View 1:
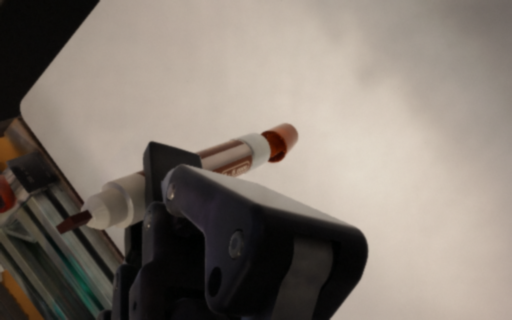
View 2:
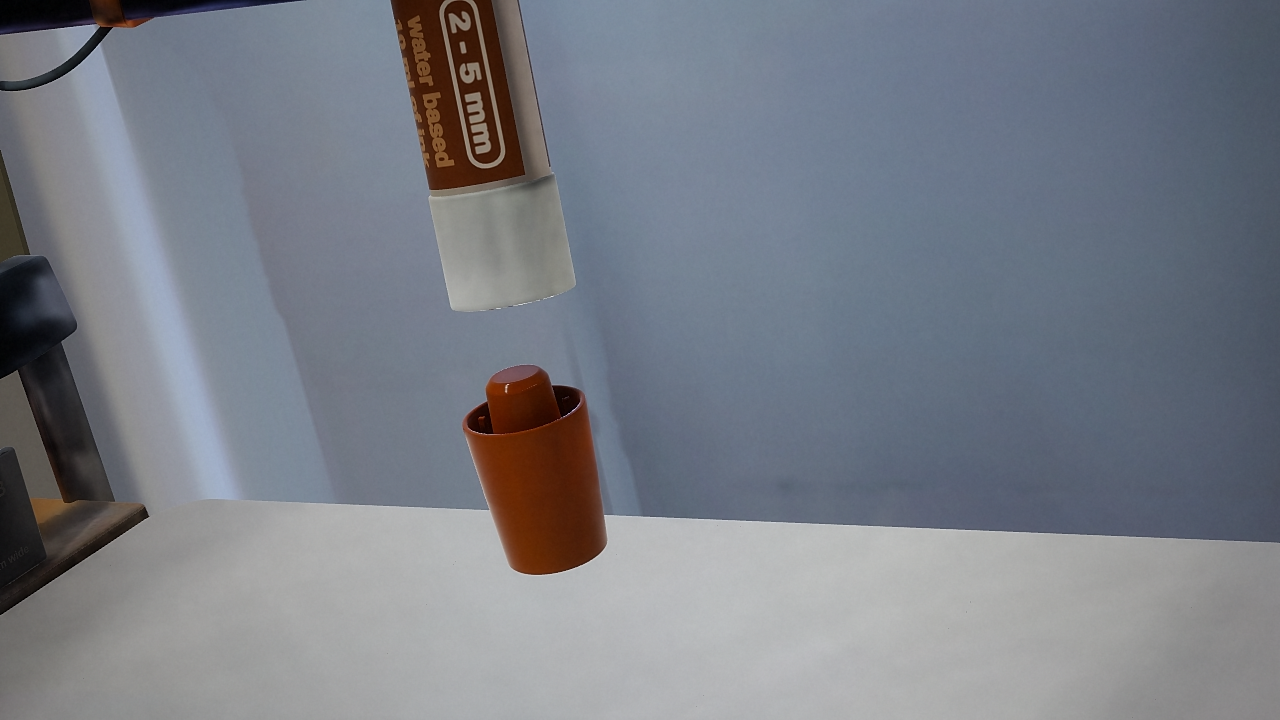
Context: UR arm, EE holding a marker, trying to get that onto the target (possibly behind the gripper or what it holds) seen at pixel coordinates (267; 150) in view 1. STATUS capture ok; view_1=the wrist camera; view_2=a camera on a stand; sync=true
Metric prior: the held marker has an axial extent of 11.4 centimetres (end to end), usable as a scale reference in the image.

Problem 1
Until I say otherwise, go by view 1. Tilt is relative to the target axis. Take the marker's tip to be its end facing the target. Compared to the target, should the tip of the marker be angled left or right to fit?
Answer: Left.
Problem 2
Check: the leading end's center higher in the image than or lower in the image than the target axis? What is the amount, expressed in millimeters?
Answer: 3.0 mm higher
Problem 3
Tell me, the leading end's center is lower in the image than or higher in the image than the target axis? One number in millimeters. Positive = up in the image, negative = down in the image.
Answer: 3.0
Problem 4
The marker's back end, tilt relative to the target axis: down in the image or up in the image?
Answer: up
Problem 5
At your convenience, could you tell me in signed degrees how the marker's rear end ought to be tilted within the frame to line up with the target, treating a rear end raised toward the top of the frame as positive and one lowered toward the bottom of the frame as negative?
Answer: -4°
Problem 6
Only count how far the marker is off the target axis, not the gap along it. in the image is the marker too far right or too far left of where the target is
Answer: too far left
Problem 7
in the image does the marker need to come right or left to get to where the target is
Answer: right
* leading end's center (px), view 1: [255, 149]
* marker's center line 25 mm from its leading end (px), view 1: [227, 161]
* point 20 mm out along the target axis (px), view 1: [251, 162]
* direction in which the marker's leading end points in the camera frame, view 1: [0.52, -0.23, 0.82]
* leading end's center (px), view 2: [513, 297]
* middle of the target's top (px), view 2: [514, 373]
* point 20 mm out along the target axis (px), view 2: [482, 239]
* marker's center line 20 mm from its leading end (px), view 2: [486, 157]
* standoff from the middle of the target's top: 10.2 mm
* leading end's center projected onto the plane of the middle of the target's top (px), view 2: [530, 363]
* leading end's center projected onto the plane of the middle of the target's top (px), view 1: [263, 144]
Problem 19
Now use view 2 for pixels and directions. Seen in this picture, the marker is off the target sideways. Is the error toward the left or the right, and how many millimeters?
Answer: Toward the right, 2.4 mm
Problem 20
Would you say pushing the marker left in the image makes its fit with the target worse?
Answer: No
